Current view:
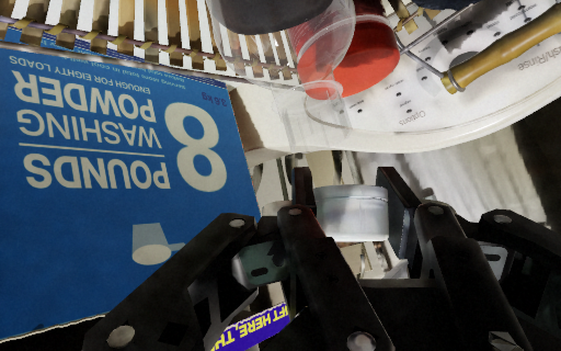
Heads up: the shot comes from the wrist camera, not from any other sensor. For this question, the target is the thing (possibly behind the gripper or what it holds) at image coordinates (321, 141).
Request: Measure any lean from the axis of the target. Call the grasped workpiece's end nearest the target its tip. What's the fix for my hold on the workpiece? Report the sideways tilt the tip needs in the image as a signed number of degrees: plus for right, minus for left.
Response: -15°

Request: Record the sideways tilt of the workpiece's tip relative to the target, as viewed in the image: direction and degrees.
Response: Right, 15°

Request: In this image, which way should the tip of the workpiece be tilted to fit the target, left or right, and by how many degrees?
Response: Left, 15 degrees

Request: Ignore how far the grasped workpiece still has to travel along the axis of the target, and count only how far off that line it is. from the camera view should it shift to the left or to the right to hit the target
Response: to the left

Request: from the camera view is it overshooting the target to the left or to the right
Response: to the right

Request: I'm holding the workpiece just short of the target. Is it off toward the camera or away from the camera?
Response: It's off away from the camera.

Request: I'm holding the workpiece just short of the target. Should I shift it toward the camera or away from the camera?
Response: I should shift it toward the camera.

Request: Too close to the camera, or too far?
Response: Too far.
